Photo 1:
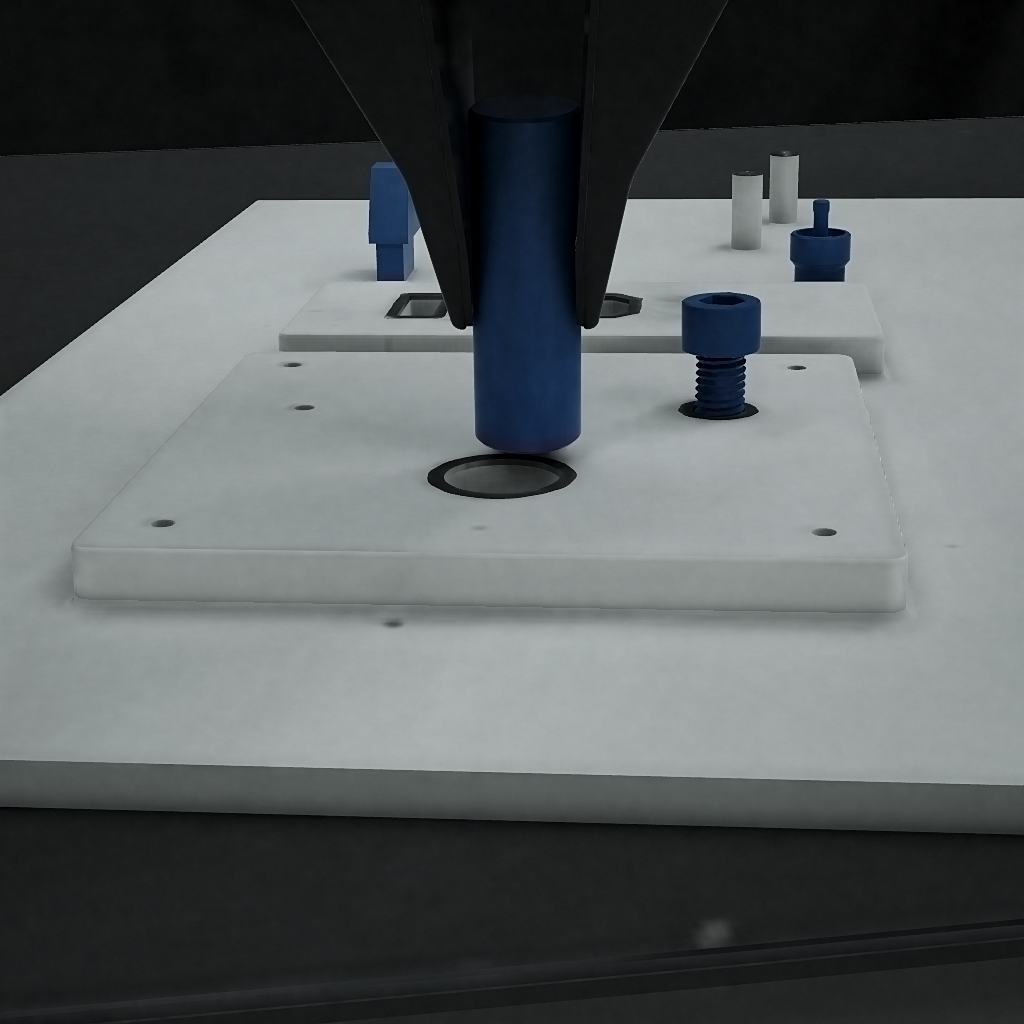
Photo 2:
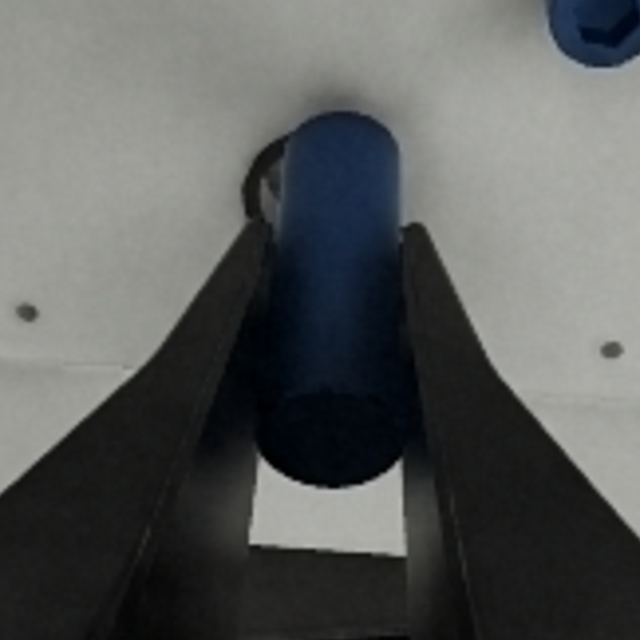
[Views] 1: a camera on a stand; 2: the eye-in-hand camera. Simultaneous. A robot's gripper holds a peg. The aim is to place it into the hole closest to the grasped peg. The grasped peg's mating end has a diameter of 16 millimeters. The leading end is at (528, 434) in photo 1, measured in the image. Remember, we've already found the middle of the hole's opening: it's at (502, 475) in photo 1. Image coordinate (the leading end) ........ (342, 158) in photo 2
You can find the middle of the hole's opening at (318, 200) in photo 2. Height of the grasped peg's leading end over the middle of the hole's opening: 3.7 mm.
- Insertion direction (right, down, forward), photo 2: [0.07, -0.54, 0.84]
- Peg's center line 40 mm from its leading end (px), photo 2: (329, 370)
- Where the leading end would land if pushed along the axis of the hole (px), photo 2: (343, 145)
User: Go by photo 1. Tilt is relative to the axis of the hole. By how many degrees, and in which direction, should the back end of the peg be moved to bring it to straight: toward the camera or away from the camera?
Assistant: 6°, away from the camera
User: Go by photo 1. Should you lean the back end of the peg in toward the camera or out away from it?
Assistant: away
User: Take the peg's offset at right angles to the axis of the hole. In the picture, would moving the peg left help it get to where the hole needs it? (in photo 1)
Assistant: Yes
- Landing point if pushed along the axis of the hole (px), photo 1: (528, 458)
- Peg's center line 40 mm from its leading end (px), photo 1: (522, 174)
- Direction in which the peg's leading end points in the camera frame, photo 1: [0.02, 0.91, 0.42]
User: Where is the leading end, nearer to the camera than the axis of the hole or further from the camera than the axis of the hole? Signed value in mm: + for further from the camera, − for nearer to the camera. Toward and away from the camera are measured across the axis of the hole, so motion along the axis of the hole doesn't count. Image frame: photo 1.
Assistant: 8.7
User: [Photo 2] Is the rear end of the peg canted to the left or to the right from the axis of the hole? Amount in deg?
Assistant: Right, 1 degree
